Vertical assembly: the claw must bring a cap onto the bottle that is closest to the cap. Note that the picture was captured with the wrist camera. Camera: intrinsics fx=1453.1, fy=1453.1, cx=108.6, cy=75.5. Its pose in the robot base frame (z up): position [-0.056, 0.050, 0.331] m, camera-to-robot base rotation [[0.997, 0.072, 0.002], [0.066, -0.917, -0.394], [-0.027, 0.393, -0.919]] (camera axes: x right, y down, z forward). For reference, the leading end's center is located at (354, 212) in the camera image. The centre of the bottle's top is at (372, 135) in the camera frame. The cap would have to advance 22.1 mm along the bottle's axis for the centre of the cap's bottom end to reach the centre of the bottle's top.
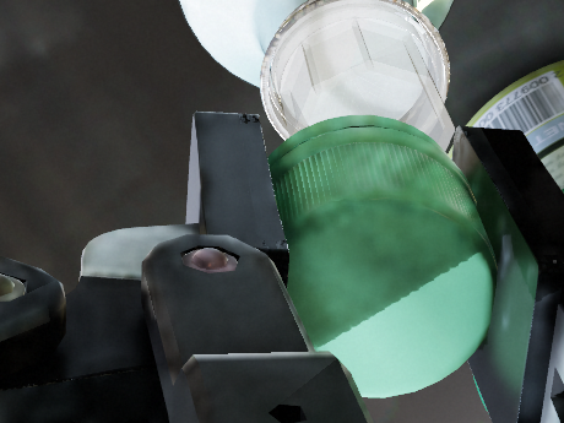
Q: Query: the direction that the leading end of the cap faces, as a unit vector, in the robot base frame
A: [0.00, 0.00, -1.00]
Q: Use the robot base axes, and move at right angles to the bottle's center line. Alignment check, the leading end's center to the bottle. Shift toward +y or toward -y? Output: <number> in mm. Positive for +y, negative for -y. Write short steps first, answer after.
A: Move to the right ≈ 4.6 mm, along [0.93, 0.38, 0.00]
Move further from the camera ≈ 2.3 mm, along [0.38, -0.93, 0.00]
y: 4.6 × 0.38 + 2.3 × -0.93 = -0.4 mm
So: -0.4
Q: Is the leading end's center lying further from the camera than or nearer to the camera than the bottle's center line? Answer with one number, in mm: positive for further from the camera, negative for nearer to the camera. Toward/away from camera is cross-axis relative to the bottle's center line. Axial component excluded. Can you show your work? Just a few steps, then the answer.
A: Leading end at (354, 212), bottle at (372, 135)
Gap along the axis ≈ 22.1 mm
Pushed straight on, it lands at (332, 129)
Its miss has a component of 16.4 px nearer to the camera
Scale that way ≈ 7.03 px/mm
Offset = 16.4 / 7.03 = 2.3 mm
So: -2.3
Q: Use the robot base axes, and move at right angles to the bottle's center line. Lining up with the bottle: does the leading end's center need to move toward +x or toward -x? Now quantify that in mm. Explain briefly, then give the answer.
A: Move to the right ≈ 4.6 mm, along [0.93, 0.38, 0.00]
Move further from the camera ≈ 2.3 mm, along [0.38, -0.93, 0.00]
x: 4.6 × 0.93 + 2.3 × 0.38 = 5.2 mm
So: +x, 5.2 mm
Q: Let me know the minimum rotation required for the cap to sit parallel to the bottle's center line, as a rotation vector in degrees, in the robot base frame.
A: [0, 0, 0]
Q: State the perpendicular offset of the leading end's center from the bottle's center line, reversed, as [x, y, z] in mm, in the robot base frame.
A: [5.2, -0.4, 0.0]
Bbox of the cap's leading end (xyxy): [245, 113, 464, 305]
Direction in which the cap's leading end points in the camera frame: [0.02, -0.40, 0.92]
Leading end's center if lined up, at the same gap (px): (399, 218)
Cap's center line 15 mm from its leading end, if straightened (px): (373, 281)
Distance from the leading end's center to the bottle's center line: 5.2 mm
